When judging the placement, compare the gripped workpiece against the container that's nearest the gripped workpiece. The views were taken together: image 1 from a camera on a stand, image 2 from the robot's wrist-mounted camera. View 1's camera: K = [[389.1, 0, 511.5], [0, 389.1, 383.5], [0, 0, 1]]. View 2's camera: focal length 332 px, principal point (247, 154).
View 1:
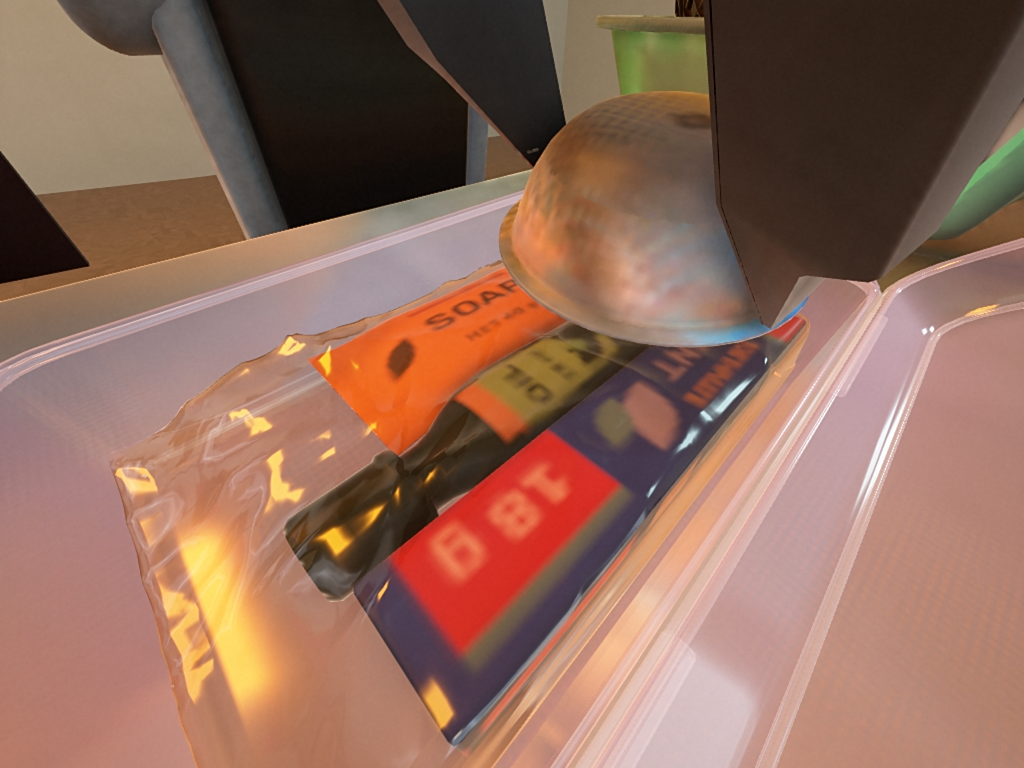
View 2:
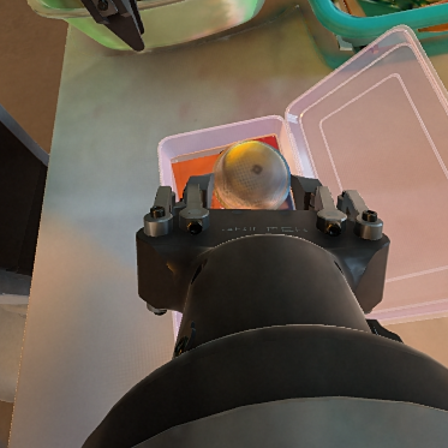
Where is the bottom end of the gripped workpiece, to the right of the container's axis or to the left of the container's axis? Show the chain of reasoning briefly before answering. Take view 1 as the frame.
Bottom at (647, 239), container at (504, 315)
Gap along the axis ≈ 14.3 mm
Pushed straight in, it lands at (630, 303)
Its miss has a component of 123.3 px right
Scale that way ≈ 4.71 px/mm
Offset = 123.3 / 4.71 = 26.2 mm
Answer: right
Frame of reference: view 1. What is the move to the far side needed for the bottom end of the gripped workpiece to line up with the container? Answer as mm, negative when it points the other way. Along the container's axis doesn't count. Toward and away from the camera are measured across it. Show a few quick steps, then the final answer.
View 1: bottom at (647, 239), container at (504, 315)
View 2: bottom at (251, 177), container at (237, 218)
Let g be the gap along the axis, d the offset away from view 1's camera, and s the offset to the right in view 1
s ≈ 26.2 mm
In view 1 it looks 14.4 mm out along the axis: 0.83 g + 0.55 d - 0.11 s = 14.4
In view 2 it looks 23.6 mm out along the axis: 0.26 g + 0.86 d + 0.43 s = 23.6
Solving: g = 14.2 mm, d = 10.1 mm
Answer: -10.1
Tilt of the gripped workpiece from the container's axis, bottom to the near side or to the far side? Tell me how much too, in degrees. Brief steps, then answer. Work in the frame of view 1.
Bottom at (647, 239)
20 mm back along its center line: (681, 121)
If it were straight, that would be at (678, 116)
The difference has a component of 4.1 px to the near side
At about 1.51 px/mm, that's 4.1 / 1.51 = 2.7 mm
Its tail end leans asin(2.7 / 20) = 8° that way, so its bottom points to the far side
Answer: far side, 8°
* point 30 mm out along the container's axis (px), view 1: (504, 153)
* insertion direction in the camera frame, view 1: [-0.01, 0.72, 0.69]
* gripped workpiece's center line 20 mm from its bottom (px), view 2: (252, 169)
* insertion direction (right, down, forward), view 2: [0.06, 0.42, 0.90]
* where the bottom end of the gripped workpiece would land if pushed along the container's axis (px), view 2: (252, 184)
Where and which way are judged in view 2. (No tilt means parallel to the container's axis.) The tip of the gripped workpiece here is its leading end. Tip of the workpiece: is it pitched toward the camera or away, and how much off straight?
Away, 6°
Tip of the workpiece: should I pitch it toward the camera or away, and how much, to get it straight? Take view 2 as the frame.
Toward, 6°
